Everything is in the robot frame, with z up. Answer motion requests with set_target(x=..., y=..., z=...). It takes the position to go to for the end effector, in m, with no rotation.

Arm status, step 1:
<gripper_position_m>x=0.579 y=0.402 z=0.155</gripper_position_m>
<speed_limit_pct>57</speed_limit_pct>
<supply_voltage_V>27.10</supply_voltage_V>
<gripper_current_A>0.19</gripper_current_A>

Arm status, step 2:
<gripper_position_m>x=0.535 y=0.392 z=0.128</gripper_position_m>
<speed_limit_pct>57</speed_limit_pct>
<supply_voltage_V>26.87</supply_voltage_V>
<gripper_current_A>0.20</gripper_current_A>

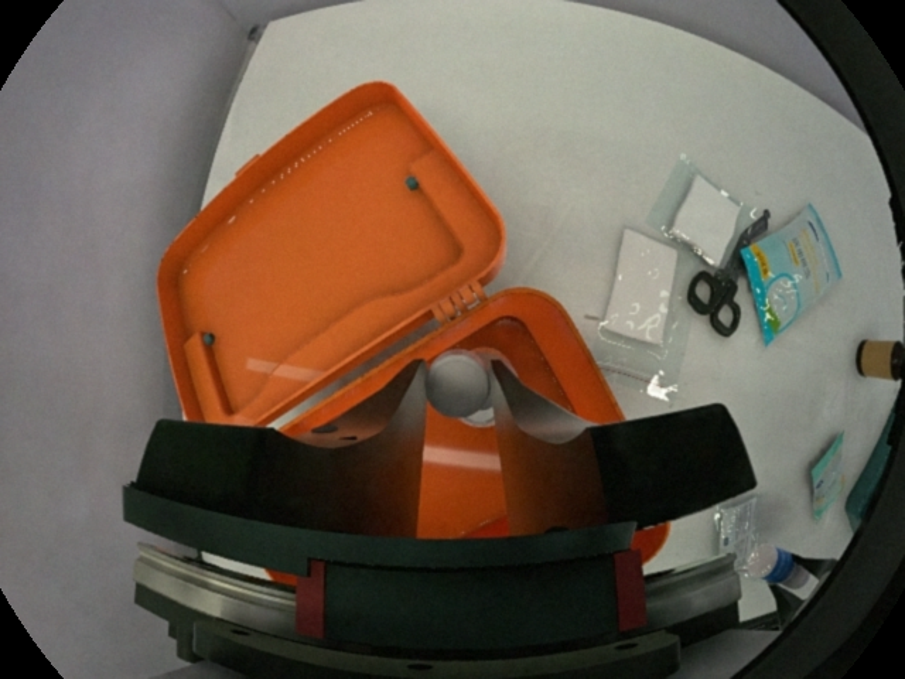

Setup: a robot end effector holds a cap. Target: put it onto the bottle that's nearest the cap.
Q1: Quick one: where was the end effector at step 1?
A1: x=0.579 y=0.402 z=0.155
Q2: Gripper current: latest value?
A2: 0.20 A
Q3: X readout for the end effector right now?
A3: 0.535
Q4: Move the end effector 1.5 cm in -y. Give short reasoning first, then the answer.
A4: Now at x=0.535 y=0.392 z=0.128
Move by x=0.000 y=-0.015 z=0.000
x: 0.535 + 0.000 = 0.535
y: 0.392 - 0.015 = 0.377
z: 0.128 + 0.000 = 0.128
So: set_target(x=0.535, y=0.377, z=0.128)
